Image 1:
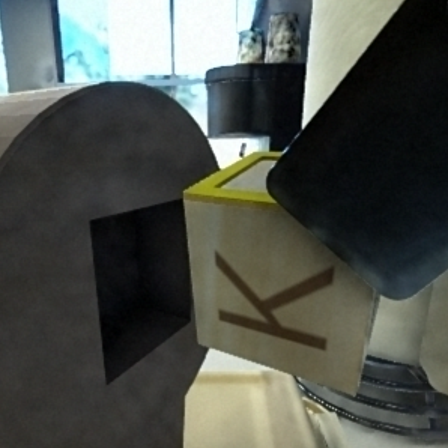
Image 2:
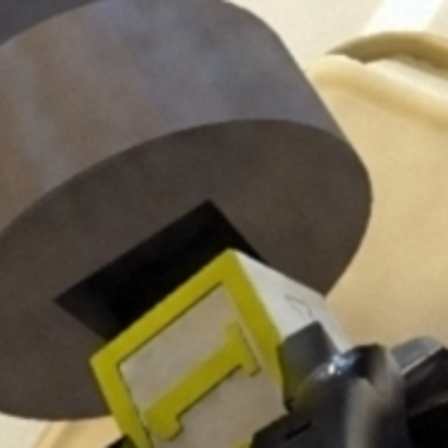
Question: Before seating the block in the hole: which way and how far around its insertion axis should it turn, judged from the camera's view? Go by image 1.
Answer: clockwise 11°
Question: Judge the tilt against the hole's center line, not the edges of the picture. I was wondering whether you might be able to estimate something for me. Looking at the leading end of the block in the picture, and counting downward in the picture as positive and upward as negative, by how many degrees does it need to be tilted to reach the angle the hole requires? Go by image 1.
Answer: +2°
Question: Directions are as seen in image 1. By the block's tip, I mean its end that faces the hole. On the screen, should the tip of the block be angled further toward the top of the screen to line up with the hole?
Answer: No
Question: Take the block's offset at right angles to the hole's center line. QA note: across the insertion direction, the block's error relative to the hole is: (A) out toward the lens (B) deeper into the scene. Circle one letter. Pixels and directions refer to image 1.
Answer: B
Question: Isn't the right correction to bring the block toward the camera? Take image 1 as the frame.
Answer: Yes
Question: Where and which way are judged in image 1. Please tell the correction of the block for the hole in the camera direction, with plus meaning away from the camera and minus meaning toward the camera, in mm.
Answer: -1.4 mm
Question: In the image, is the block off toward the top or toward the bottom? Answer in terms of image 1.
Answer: Top
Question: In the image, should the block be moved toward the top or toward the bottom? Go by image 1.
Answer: Bottom
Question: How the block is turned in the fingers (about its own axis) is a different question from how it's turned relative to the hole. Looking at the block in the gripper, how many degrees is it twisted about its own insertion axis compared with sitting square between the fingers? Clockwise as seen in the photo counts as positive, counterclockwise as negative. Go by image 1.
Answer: -14°
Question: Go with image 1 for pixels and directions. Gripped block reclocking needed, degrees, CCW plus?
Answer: -14°
